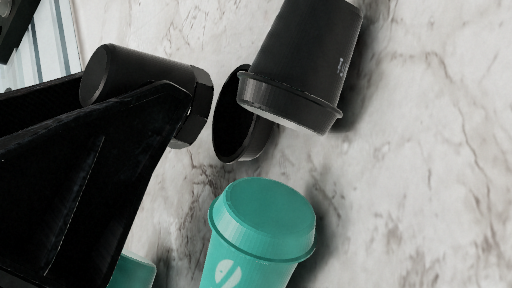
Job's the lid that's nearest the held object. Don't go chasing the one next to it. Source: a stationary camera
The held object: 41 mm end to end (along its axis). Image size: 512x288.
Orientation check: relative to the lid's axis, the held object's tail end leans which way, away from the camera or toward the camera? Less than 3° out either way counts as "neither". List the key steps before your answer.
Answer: Leading end at (192, 110)
30 mm back along its center line: (120, 84)
If it were straight, that would be at (117, 92)
The difference has a component of 0.6 px toward the camera
At about 0.99 px/mm, that's 0.6 / 0.99 = 0.6 mm
Its tail end leans asin(0.6 / 30) = 1° that way, so its leading end points away from the camera
Answer: neither

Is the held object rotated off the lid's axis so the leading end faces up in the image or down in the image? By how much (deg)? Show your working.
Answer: Leading end at (192, 110)
30 mm back along its center line: (120, 84)
If it were straight, that would be at (117, 92)
The difference has a component of 8.4 px up in the image
At about 2.8 px/mm, that's 8.4 / 2.8 = 3.0 mm
Its tail end leans asin(3.0 / 30) = 6° that way, so its leading end points down in the image
Answer: Down, 6°

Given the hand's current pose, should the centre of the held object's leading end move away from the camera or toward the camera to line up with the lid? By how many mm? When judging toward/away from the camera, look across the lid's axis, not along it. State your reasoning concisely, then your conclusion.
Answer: Leading end at (192, 110), lid at (234, 113)
Gap along the axis ≈ 8.1 mm
Pushed straight in, it lands at (212, 115)
Its miss has a component of 21.1 px away from the camera
Scale that way ≈ 1.15 px/mm
Offset = 21.1 / 1.15 = 18.3 mm
Answer: Toward, 18.3 mm
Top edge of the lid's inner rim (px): (245, 68)
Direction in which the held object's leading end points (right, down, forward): [0.84, 0.30, 0.46]
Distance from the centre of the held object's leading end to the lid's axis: 18.5 mm
